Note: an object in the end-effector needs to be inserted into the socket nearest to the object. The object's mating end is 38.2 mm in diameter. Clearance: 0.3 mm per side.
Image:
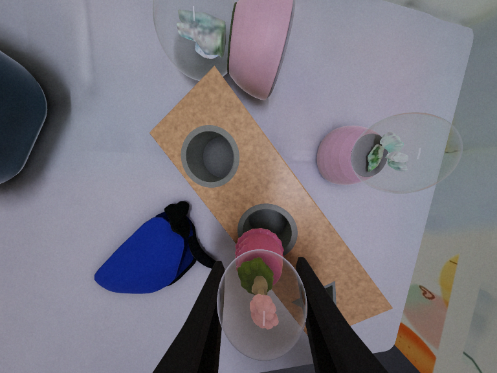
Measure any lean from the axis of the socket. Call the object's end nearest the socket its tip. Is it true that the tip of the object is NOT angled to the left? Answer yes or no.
no

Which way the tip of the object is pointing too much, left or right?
It points too much to the left.

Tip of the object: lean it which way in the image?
Right

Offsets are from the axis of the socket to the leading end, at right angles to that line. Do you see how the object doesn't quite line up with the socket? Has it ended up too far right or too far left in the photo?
It's ended up too far left.

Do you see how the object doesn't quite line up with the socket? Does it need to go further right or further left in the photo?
It needs to go further right.

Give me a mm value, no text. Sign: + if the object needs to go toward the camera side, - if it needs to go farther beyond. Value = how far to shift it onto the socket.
13

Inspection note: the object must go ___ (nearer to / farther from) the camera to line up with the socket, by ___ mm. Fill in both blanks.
Nearer to, 13 mm
